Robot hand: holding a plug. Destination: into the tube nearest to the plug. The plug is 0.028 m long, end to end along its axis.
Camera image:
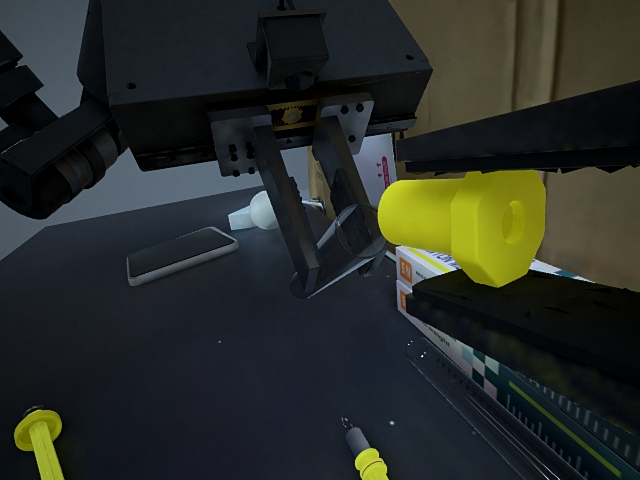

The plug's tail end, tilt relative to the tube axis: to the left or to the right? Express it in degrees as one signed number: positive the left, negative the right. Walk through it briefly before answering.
Leading end at (400, 212)
20 mm back along its center line: (472, 218)
If it were straight, that would be at (441, 180)
The difference has a component of 36.6 px to the right
At about 4.59 px/mm, that's 36.6 / 4.59 = 8.0 mm
Its tail end leans asin(8.0 / 20) = 24° that way, so its leading end points to the left
Final answer: -24
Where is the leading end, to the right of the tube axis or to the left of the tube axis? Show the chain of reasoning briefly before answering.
Leading end at (400, 212), tube at (362, 230)
Gap along the axis ≈ 28.3 mm
Pushed straight in, it lands at (366, 240)
Its miss has a component of 2.9 px to the right
Scale that way ≈ 2.95 px/mm
Offset = 2.9 / 2.95 = 1.0 mm
Final answer: right
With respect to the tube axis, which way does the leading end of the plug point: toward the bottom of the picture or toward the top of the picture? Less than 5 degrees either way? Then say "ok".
up
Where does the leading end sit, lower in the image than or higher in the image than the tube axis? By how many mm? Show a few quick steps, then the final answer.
Leading end at (400, 212), tube at (362, 230)
Gap along the axis ≈ 28.3 mm
Pushed straight in, it lands at (366, 240)
Its miss has a component of 9.6 px toward the bottom of the picture
Scale that way ≈ 2.96 px/mm
Offset = 9.6 / 2.96 = 3.2 mm
Final answer: lower, 3.2 mm
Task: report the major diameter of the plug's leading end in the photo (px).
64 px
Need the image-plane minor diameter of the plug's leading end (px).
45 px
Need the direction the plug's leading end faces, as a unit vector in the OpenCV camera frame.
[-0.55, -0.13, 0.83]
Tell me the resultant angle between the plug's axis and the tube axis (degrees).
31 degrees
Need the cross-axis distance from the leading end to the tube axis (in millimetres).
3.4 mm
